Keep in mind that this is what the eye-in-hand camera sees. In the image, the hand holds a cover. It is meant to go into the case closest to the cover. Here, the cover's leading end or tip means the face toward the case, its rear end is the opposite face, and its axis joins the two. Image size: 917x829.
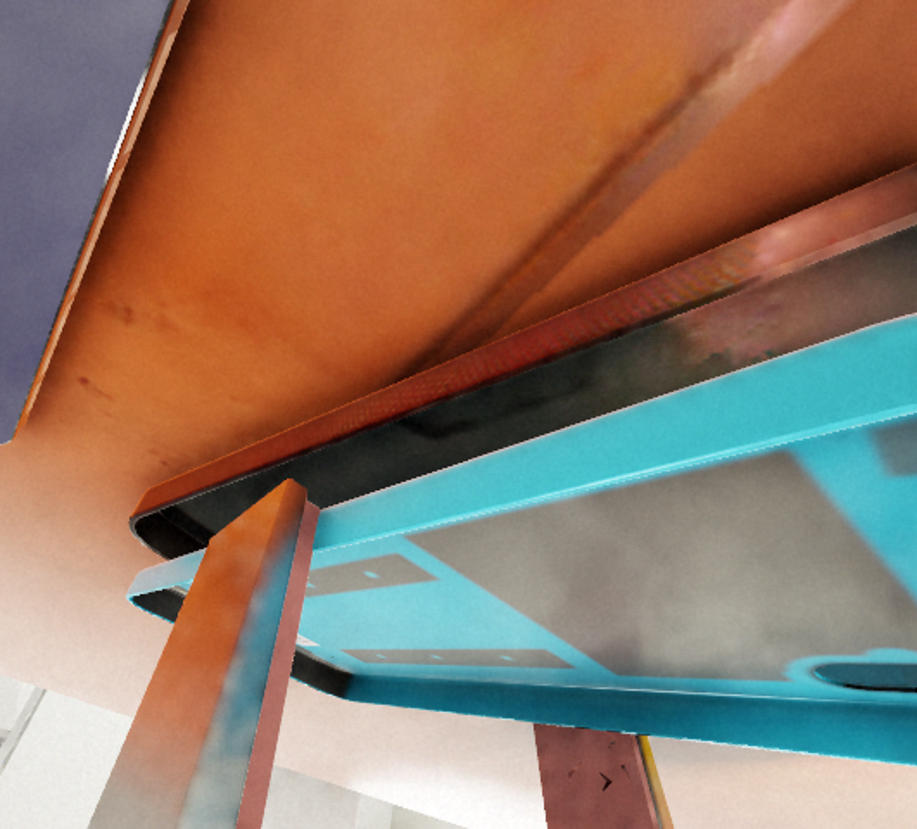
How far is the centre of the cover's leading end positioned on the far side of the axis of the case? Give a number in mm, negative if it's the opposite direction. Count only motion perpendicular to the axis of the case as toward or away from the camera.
0.0
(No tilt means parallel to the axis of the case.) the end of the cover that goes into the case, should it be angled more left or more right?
left
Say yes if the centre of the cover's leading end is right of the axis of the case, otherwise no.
No
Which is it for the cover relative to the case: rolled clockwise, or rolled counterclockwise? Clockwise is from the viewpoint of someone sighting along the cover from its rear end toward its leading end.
Counterclockwise
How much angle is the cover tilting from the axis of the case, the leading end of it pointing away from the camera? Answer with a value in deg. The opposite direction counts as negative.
-6
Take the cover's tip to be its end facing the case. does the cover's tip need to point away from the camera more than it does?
yes
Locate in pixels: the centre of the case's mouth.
(498,545)
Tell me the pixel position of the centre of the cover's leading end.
(451,610)
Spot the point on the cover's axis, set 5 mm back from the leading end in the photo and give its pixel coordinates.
(446,637)
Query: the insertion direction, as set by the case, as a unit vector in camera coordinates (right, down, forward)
[0.19, -0.71, 0.68]
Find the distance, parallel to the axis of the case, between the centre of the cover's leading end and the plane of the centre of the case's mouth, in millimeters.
14.9 mm
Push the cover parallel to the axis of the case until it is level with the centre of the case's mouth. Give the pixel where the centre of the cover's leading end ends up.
(457,541)
